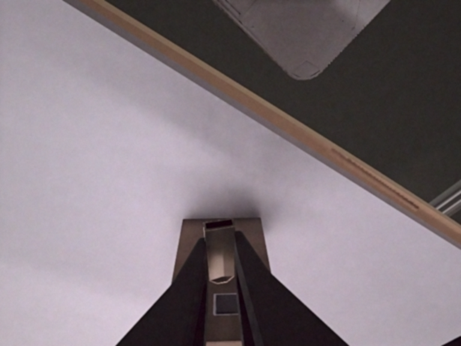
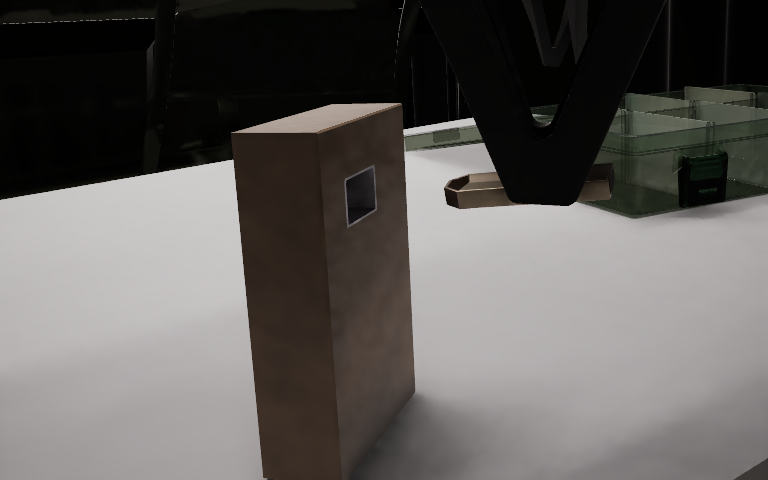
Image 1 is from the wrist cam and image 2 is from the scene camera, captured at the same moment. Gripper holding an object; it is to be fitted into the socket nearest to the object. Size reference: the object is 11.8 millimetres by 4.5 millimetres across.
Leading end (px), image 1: [221, 279]
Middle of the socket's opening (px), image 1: [232, 303]
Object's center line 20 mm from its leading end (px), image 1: [220, 252]
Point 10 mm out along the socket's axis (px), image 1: [233, 291]
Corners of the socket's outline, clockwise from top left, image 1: [215, 294], [249, 293], [251, 313], [215, 314]
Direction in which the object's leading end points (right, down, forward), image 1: [0.01, 0.80, 0.60]
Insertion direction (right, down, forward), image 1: [0.00, 0.85, 0.53]
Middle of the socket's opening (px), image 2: [361, 195]
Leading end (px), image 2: [447, 192]
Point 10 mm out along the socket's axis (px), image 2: [401, 196]
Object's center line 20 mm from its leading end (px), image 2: [532, 186]
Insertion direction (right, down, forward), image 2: [-0.94, -0.04, 0.34]
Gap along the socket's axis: 20 mm
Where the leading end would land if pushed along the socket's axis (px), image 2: [369, 190]
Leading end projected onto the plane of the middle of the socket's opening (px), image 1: [222, 303]
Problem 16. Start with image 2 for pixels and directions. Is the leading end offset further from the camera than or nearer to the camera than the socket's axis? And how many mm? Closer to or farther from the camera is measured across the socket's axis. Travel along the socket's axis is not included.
5 mm further
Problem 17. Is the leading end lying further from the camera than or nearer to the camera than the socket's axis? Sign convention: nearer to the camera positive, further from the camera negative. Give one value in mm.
-5
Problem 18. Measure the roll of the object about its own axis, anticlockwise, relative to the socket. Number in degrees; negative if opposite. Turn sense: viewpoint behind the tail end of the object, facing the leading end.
9
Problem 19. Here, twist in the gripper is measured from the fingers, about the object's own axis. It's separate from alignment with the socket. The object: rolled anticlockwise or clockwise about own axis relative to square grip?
Anticlockwise
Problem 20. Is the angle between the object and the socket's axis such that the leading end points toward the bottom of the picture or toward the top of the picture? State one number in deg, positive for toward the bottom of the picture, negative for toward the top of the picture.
5
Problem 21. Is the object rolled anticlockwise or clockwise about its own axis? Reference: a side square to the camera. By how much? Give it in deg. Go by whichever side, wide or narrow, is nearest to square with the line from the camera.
20 degrees anticlockwise
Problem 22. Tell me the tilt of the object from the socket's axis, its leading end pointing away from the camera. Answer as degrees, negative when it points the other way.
0
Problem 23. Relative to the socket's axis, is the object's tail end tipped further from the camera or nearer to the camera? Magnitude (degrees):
0 degrees
